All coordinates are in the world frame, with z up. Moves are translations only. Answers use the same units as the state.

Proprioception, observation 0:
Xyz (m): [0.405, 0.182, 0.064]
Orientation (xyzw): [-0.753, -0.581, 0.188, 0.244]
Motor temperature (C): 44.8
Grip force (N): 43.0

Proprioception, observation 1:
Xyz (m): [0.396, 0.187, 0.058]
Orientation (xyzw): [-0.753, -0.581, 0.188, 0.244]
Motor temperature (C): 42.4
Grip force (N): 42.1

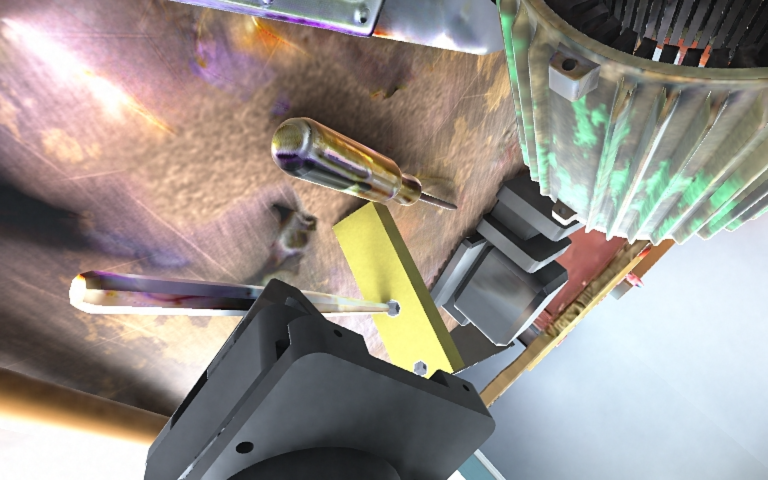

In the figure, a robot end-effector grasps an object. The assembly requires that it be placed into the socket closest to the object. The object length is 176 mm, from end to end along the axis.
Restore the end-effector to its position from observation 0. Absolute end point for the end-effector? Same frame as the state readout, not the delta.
[0.405, 0.182, 0.064]
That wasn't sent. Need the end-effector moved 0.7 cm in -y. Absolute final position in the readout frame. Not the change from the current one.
[0.396, 0.180, 0.058]
